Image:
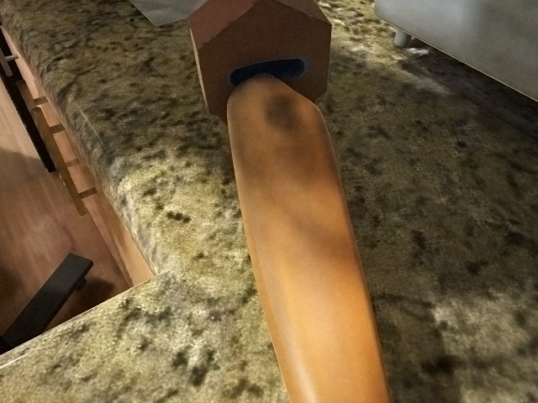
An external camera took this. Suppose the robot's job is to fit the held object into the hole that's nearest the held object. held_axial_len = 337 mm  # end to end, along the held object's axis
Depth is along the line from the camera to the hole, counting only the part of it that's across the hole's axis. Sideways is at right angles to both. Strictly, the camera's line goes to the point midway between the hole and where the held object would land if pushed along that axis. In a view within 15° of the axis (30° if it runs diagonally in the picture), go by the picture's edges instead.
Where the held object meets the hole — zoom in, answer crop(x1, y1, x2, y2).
crop(130, 10, 450, 330)
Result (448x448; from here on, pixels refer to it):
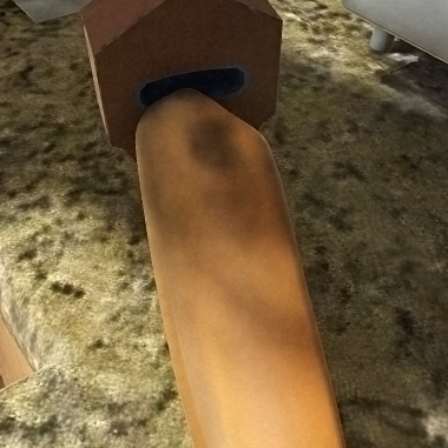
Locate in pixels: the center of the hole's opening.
(192, 87)
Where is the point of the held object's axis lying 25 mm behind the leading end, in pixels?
(194, 147)
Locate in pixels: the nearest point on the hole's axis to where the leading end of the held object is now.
(193, 89)
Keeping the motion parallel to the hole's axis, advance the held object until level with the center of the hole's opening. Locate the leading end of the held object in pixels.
(182, 99)
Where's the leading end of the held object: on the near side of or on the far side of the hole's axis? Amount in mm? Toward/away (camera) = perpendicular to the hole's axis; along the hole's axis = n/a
2 mm to the far side
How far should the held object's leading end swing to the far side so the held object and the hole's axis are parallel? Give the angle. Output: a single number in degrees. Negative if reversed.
-7
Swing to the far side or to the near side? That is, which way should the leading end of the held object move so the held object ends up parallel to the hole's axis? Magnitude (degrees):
7° to the near side
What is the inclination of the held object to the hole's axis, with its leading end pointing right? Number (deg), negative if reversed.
5
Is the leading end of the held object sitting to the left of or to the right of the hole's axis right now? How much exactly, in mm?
4 mm left
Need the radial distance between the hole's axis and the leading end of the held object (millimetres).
5
